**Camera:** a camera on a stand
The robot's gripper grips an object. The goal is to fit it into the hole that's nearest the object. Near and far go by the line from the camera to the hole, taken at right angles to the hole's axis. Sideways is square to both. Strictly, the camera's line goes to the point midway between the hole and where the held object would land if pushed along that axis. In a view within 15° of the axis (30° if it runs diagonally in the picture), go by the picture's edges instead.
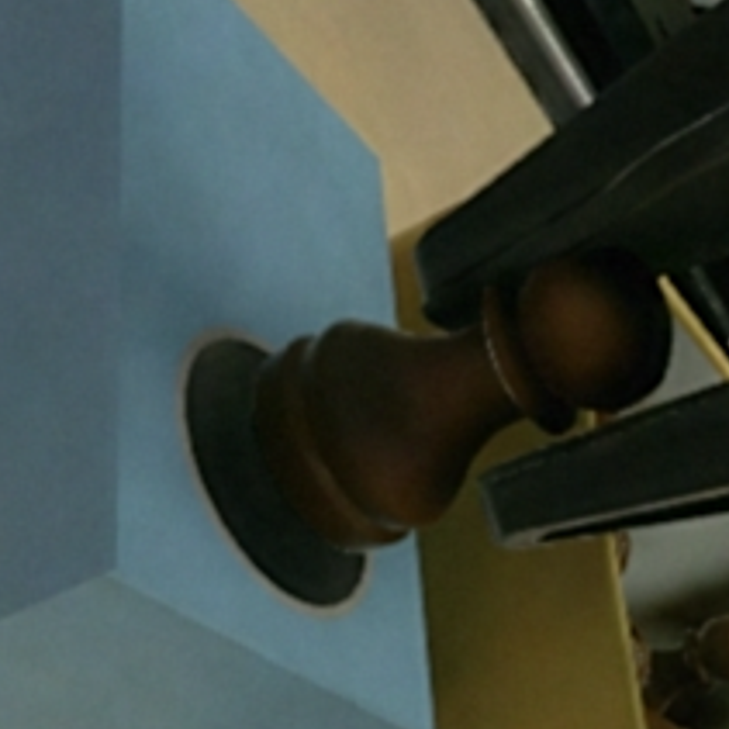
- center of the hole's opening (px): [283, 473]
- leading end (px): [316, 456]
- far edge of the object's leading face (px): [360, 437]
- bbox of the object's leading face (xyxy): [244, 356, 380, 557]
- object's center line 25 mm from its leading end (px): [616, 317]
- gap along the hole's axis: 1.7 mm
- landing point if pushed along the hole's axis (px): [298, 465]
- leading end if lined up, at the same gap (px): [302, 464]
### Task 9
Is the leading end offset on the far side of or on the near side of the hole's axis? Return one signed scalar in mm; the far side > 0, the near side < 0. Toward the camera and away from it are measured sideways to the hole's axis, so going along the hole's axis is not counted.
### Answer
2.4
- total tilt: 1 degree
